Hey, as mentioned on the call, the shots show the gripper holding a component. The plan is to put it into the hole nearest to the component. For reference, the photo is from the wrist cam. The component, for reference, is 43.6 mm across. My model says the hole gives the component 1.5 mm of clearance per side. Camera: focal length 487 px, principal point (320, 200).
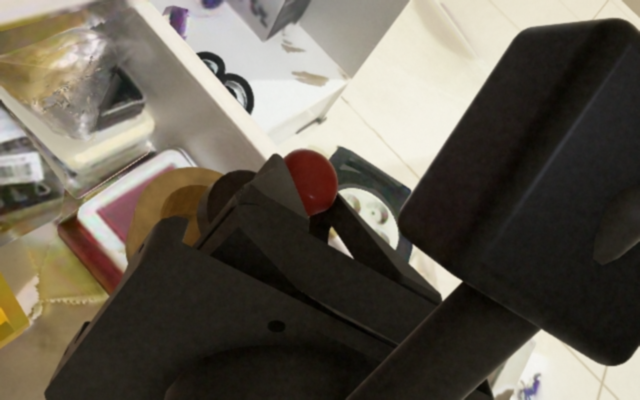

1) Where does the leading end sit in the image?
(238, 220)
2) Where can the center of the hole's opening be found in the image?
(202, 220)
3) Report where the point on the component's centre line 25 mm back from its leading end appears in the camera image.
(262, 206)
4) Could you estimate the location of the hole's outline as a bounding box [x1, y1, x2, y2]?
[159, 184, 242, 258]
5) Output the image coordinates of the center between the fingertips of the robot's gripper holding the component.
(297, 181)
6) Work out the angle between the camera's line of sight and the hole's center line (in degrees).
30.7
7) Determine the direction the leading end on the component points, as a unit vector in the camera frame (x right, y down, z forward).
[-0.58, 0.28, 0.77]
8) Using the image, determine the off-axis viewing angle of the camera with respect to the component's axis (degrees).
30.3
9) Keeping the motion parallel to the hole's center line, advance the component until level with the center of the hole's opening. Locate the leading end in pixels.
(216, 251)
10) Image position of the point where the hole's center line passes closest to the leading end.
(222, 185)
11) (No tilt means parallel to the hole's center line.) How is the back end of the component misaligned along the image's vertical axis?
Tilted down
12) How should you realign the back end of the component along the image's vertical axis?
Tilt it up
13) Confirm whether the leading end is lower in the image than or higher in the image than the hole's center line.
Lower
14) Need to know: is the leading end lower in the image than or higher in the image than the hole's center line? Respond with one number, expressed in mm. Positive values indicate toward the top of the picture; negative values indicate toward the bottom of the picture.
-17.7
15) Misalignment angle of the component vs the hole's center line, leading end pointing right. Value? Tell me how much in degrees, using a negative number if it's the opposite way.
-9.8
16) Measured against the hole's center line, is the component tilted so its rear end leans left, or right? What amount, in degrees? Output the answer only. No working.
9.8° right
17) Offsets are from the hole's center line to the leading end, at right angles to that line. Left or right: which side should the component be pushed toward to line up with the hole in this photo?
left
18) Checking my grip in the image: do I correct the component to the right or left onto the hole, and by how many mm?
Left, 10.1 mm
